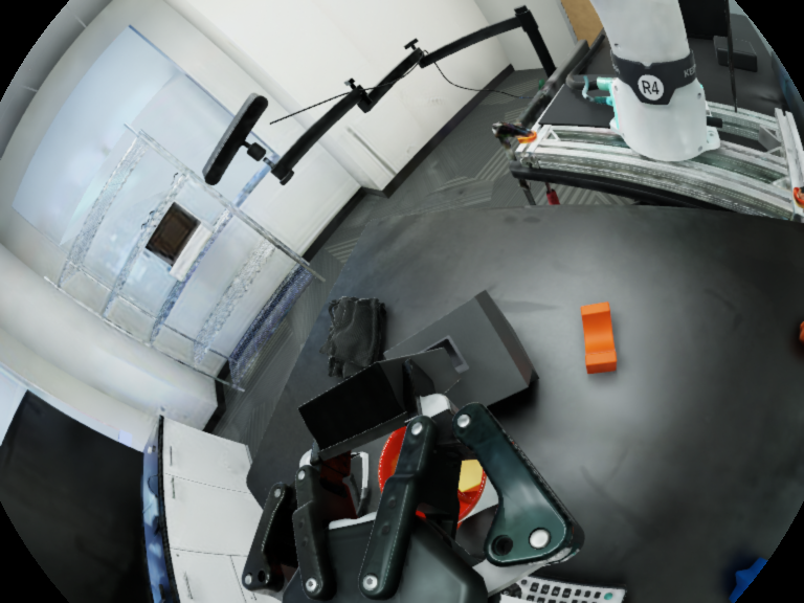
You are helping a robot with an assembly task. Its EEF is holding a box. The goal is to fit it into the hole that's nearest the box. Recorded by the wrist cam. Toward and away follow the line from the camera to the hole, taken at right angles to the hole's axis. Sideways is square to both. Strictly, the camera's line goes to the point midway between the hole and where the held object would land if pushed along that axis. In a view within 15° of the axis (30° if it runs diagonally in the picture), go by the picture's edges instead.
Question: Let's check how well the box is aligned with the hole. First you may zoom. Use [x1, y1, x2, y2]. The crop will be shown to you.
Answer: [280, 290, 510, 520]
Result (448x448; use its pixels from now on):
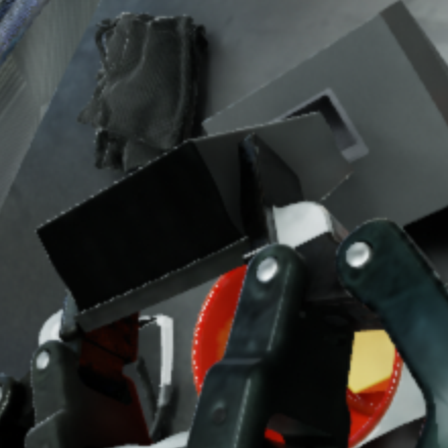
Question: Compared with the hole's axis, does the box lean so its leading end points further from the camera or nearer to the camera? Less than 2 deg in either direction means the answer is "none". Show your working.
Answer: Leading end at [285, 169]
50 mm back along its center line: [245, 190]
If it were straight, that would be at [229, 222]
The difference has a component of 29.9 px nearer to the camera
At about 2.26 px/mm, that's 29.9 / 2.26 = 13.2 mm
Its back end leans asin(13.2 / 50) = 15° that way, so its leading end points further from the camera
=> further
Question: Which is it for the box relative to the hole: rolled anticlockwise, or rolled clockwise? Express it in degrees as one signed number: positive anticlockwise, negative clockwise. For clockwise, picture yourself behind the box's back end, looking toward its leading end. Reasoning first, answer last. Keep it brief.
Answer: Across its leading end, its midline runs from [268, 140] to [302, 199]
Matched to the hole, that would run from [269, 139] to [301, 199]
So it's rolled about 1° anticlockwise
=> 1
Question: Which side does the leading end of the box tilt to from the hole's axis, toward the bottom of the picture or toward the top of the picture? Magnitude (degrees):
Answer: down, 5 deg
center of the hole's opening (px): [297, 148]
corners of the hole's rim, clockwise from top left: [237, 143], [326, 93], [362, 152], [270, 197]
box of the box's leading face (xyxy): [219, 109, 355, 226]
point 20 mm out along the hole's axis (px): [279, 164]
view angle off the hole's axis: 31 deg
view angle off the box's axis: 18 deg
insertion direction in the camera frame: [0.46, -0.16, 0.87]
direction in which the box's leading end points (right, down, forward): [0.35, 0.09, 0.93]
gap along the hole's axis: 20.3 mm
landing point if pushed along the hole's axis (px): [303, 152]
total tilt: 16 deg
